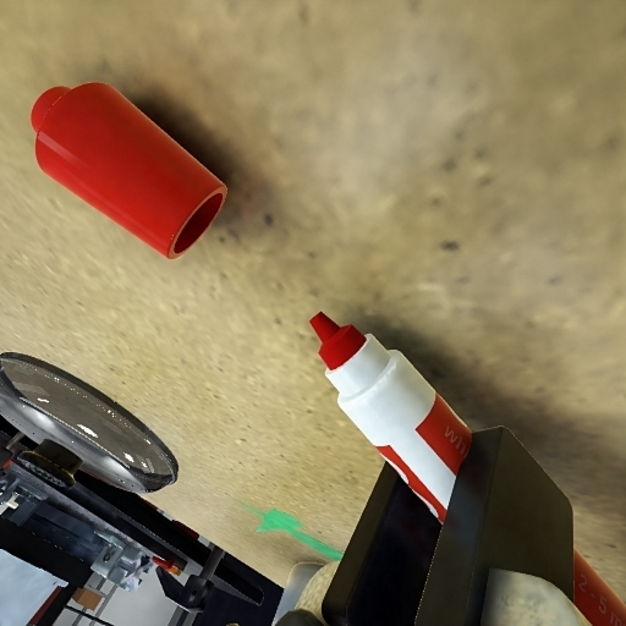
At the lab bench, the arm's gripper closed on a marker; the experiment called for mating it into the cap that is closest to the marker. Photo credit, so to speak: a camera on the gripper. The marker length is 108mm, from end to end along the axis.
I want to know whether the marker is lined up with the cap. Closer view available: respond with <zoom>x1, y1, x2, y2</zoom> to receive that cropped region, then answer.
<zoom>110, 120, 480, 490</zoom>
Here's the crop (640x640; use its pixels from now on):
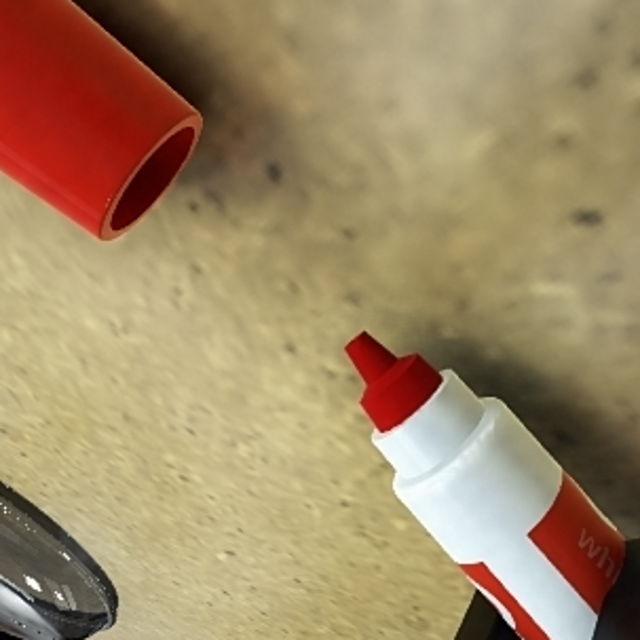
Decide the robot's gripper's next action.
Tilt the marker's tail end 11 deg up in the image and 7 deg away from the camera, pivoting on its leading end. Move the marker 3.0 mm towards the camera. Then push it straight in.
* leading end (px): [353, 339]
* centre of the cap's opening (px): [153, 179]
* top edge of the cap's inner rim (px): [193, 128]
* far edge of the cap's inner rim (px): [165, 188]
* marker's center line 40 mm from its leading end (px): [577, 592]
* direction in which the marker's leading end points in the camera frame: [-0.66, -0.75, -0.05]
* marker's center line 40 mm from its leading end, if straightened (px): [600, 531]
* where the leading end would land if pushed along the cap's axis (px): [157, 186]
